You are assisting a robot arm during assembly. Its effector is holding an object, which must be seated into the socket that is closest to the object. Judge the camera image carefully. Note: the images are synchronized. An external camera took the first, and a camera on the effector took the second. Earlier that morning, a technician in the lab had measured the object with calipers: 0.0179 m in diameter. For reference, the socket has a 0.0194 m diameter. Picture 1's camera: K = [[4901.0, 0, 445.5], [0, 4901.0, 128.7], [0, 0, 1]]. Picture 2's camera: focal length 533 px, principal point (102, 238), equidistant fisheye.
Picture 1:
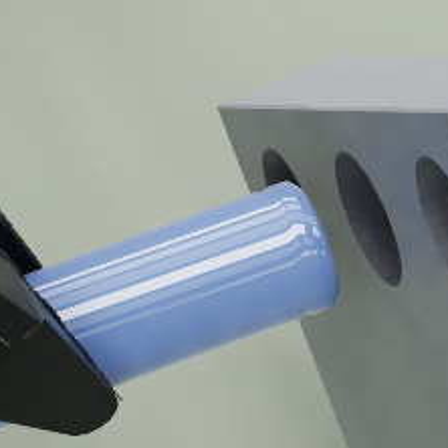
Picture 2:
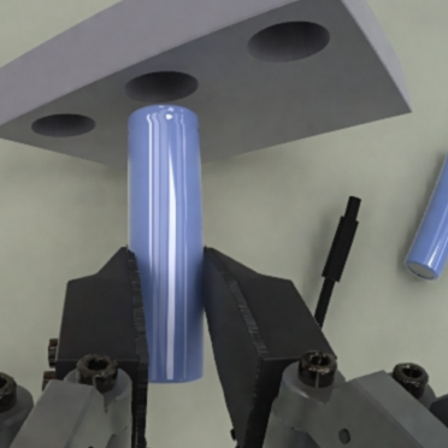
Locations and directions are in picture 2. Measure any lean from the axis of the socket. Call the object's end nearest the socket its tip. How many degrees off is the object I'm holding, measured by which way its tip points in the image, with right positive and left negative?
4°
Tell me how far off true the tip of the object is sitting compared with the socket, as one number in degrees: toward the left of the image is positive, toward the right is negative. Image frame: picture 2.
-4°
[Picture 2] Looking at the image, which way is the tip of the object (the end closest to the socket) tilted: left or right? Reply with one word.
right
